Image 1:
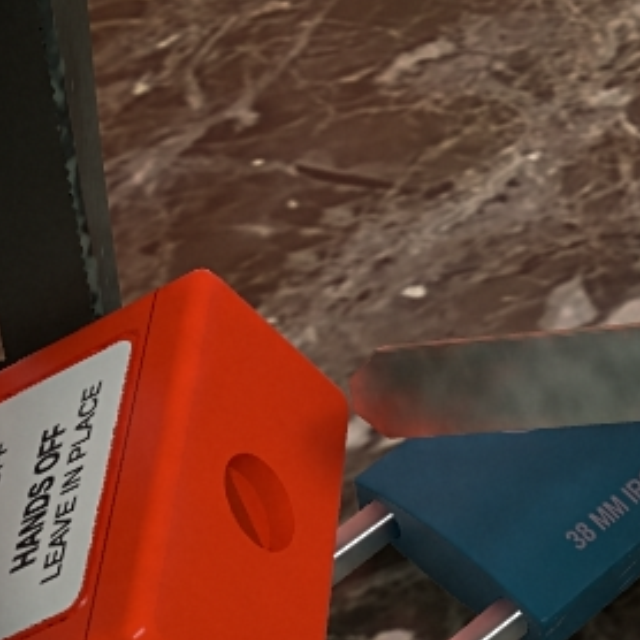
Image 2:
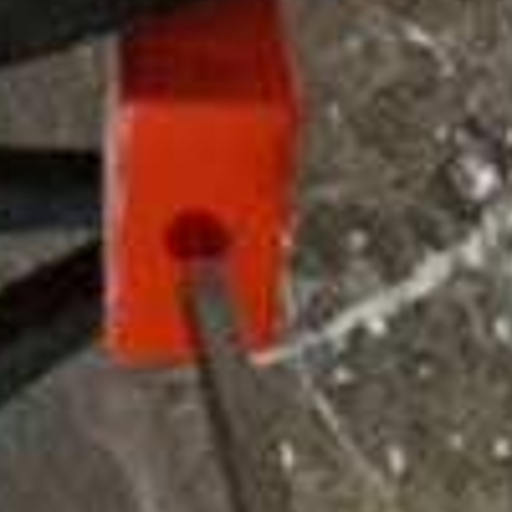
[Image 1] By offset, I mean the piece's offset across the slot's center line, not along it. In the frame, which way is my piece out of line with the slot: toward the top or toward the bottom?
top
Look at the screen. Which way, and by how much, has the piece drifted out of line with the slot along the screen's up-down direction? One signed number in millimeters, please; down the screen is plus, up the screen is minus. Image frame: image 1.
-4.3 mm
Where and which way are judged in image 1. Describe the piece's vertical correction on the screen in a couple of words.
Move it down
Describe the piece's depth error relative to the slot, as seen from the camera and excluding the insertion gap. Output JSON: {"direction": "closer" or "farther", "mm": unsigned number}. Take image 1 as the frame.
{"direction": "farther", "mm": 3.6}
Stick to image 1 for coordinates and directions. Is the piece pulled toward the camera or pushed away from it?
pushed
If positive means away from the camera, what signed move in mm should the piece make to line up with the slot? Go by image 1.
-3.6 mm
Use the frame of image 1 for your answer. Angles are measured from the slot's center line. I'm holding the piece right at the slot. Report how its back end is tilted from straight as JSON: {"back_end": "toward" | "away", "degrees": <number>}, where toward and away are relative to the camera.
{"back_end": "toward", "degrees": 4}
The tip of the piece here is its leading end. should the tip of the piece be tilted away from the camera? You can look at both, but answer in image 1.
no
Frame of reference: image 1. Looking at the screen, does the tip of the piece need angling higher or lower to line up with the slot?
Lower
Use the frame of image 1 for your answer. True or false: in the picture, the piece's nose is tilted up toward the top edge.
True
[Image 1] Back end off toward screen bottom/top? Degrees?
Toward screen bottom, 18°
